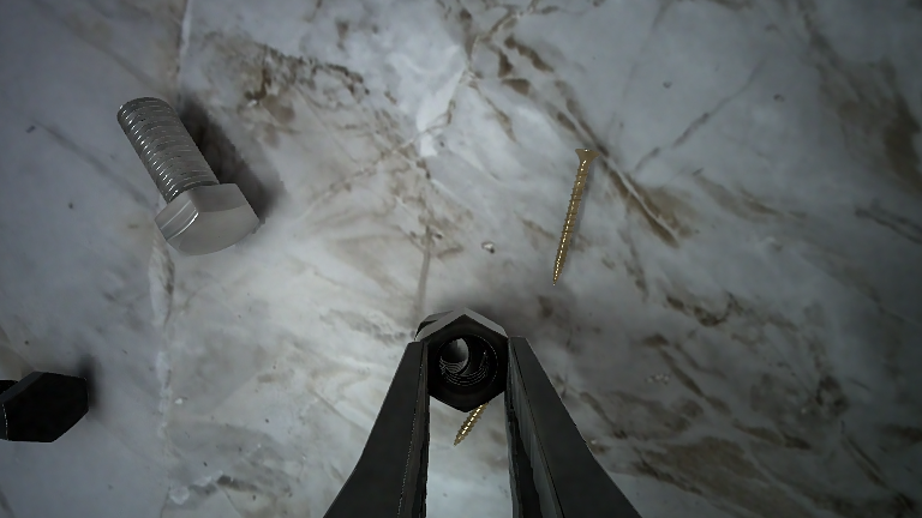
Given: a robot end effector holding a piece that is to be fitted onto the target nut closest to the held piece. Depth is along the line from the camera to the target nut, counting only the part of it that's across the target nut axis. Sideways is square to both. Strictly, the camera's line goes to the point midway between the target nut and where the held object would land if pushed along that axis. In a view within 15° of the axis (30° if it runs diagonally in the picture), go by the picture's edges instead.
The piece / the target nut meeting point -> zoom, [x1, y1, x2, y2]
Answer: [380, 240, 580, 440]
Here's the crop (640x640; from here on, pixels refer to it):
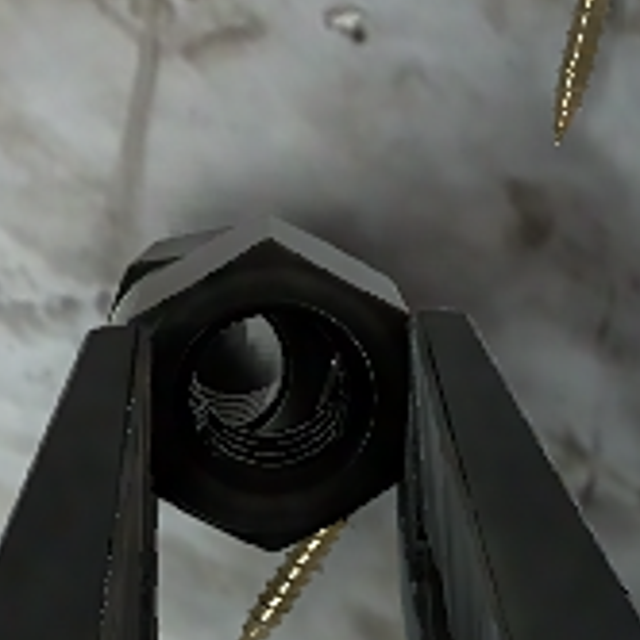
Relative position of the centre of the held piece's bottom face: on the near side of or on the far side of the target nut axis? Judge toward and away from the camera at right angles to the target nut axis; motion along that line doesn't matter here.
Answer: near side
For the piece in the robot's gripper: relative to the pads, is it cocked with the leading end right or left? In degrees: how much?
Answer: 0°
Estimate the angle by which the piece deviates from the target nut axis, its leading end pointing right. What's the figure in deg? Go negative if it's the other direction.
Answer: -9
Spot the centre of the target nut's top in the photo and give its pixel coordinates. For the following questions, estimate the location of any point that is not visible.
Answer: (209, 367)
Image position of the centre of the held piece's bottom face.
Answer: (266, 352)
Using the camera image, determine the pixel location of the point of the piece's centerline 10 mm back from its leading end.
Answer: (270, 394)
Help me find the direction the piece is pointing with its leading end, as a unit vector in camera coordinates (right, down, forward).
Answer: [-0.02, -0.08, 1.00]
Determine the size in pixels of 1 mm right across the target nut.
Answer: 11.1
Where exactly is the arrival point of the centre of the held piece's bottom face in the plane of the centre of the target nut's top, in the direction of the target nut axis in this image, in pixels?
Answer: (282, 320)
